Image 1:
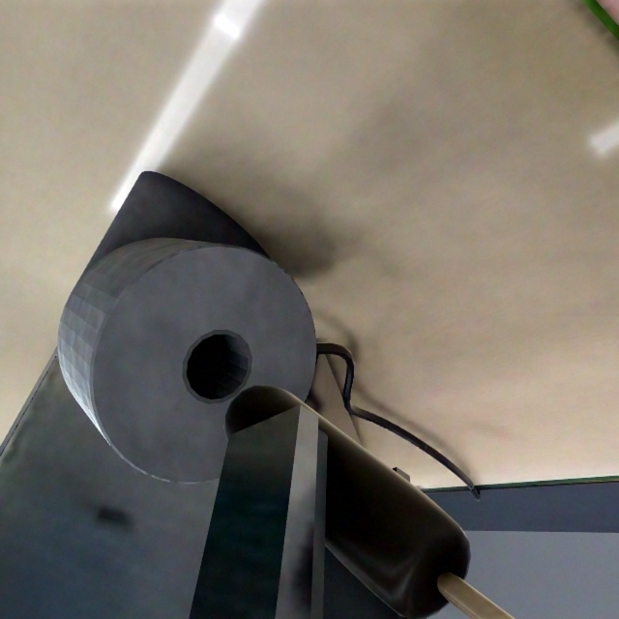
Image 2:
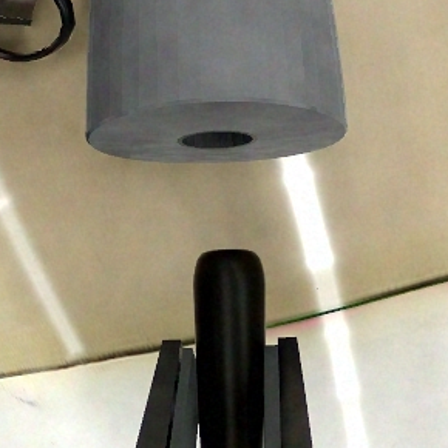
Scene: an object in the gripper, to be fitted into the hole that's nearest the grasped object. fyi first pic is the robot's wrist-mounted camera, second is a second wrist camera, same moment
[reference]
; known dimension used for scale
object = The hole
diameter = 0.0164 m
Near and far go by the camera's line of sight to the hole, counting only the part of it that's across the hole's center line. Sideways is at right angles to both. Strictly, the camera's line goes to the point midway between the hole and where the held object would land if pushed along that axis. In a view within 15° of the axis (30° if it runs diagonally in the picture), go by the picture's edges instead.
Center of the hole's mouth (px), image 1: (218, 366)
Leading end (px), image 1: (251, 413)
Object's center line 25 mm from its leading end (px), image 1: (317, 470)
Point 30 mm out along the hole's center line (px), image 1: (282, 402)
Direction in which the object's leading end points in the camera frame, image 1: [-0.52, -0.22, 0.83]
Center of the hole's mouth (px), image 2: (217, 140)
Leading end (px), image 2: (228, 250)
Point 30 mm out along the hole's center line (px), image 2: (221, 269)
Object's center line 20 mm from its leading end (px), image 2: (230, 342)
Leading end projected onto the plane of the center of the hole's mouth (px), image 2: (223, 134)
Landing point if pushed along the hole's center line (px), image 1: (200, 381)
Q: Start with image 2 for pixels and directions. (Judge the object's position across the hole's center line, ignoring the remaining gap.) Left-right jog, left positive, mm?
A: 1.5 mm
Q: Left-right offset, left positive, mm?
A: -1.5 mm
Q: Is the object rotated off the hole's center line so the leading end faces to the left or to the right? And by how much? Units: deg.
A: 0.2° right
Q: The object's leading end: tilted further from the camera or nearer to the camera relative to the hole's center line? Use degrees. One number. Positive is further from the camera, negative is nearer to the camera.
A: 4.7
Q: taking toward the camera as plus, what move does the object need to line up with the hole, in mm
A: -5.3 mm
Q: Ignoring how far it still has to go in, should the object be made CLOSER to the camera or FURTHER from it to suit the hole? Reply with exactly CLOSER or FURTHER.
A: FURTHER
